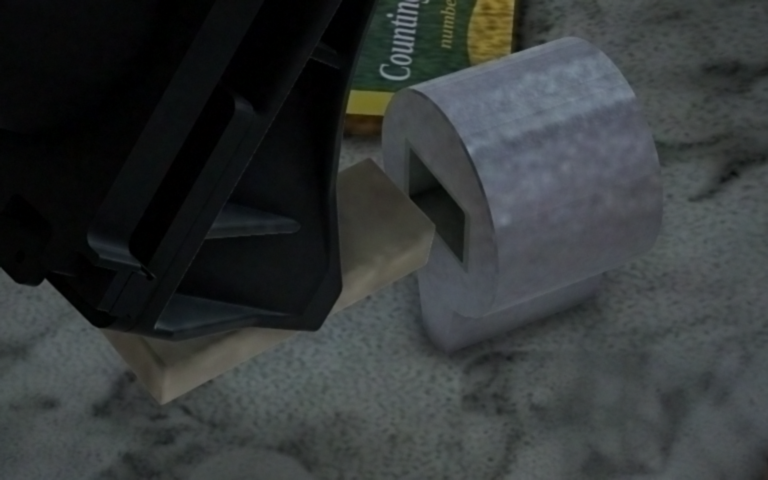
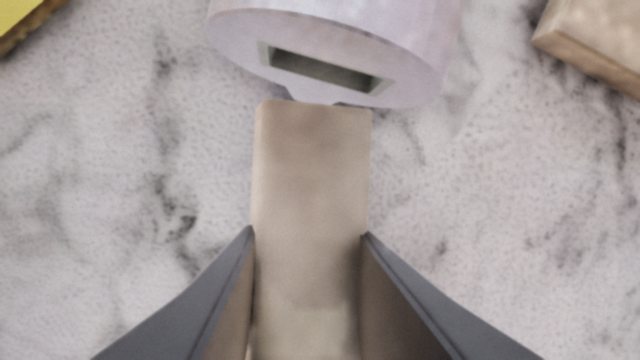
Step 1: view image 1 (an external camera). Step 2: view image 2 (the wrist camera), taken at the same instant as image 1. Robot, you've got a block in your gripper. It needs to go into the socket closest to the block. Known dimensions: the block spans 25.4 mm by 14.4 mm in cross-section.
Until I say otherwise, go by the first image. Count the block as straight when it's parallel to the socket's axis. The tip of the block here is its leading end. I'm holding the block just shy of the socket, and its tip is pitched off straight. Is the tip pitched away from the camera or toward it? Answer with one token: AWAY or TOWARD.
AWAY

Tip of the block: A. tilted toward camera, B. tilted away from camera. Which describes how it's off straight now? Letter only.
B

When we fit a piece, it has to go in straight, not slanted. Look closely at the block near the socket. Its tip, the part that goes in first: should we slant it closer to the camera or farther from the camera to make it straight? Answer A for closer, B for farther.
A

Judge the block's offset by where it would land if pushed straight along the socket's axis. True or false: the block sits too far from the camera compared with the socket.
False

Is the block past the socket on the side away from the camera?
No

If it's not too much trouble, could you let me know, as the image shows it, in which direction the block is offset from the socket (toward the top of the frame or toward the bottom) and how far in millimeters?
Toward the top of the frame, 1.7 mm

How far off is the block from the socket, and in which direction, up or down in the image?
1.7 mm up

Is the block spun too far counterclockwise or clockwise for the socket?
Clockwise

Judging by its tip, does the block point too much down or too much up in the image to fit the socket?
up

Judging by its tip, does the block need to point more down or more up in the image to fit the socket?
down

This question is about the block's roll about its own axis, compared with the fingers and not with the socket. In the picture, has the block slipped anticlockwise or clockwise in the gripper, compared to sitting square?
clockwise
